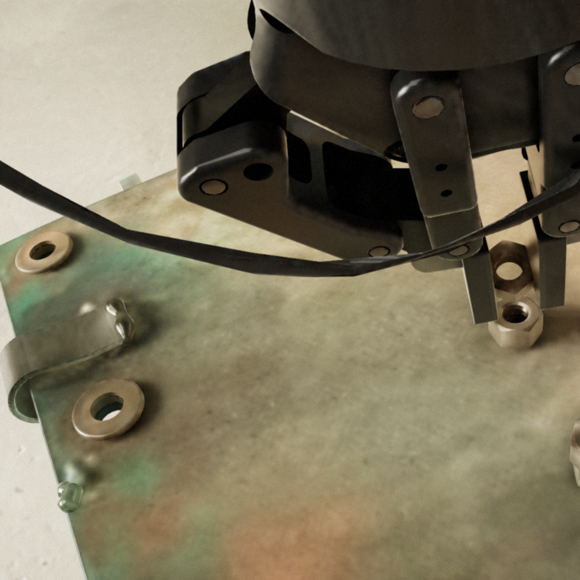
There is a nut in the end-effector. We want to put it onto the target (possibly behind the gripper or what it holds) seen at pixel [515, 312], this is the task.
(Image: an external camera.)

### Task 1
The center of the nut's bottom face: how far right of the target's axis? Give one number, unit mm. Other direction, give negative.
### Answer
-1.6

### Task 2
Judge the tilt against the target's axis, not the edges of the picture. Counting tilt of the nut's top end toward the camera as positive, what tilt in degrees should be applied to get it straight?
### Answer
-27°

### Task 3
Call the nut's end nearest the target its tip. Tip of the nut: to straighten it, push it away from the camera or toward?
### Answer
Toward

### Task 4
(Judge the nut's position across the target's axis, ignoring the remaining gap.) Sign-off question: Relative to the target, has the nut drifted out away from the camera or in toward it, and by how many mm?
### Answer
In toward the camera, 2.0 mm
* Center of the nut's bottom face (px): (509, 275)
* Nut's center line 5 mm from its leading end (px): (509, 270)
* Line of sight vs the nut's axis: 17°
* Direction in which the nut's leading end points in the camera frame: [0.25, 0.28, 0.93]
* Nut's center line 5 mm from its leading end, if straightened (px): (509, 263)
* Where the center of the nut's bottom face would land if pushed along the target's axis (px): (509, 317)
